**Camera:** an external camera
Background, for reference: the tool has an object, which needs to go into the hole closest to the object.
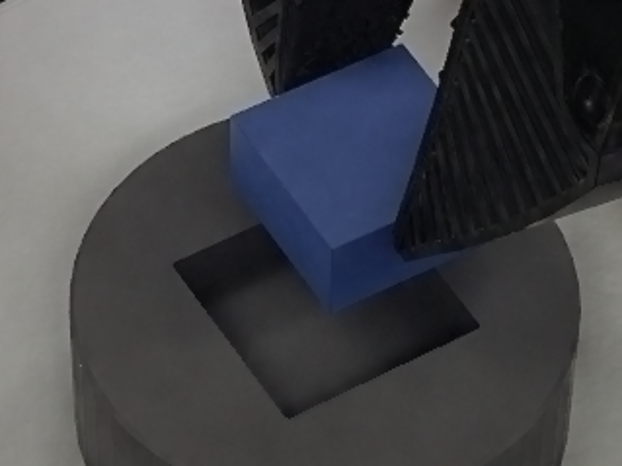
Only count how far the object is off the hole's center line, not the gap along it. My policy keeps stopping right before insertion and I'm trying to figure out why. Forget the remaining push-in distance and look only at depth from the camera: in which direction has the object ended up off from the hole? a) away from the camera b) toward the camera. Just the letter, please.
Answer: a
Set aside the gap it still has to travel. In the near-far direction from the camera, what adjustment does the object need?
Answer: Move it nearer the camera.
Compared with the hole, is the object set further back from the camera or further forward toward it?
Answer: Further back
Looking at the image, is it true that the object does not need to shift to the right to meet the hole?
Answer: Yes
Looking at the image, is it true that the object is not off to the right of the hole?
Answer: No
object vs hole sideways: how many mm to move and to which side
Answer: 4 mm, left
